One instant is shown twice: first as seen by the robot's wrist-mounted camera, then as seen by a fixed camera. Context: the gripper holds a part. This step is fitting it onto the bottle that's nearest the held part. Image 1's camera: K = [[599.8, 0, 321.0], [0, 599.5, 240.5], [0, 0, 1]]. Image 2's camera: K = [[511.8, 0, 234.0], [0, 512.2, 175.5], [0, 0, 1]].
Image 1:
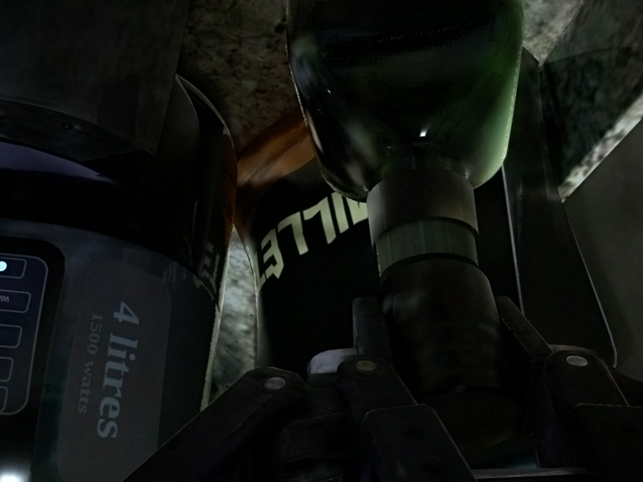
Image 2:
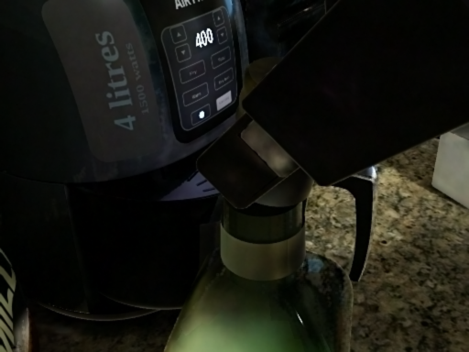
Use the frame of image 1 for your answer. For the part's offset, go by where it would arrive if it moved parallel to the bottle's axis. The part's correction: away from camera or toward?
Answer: Away from the camera.

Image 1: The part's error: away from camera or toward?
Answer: Toward the camera.

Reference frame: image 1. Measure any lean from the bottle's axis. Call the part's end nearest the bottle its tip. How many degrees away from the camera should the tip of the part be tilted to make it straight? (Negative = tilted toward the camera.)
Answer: -13.8°

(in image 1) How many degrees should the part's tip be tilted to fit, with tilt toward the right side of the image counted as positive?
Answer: 2.7°

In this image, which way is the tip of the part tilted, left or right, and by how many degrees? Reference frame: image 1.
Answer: Left, 2.7 degrees
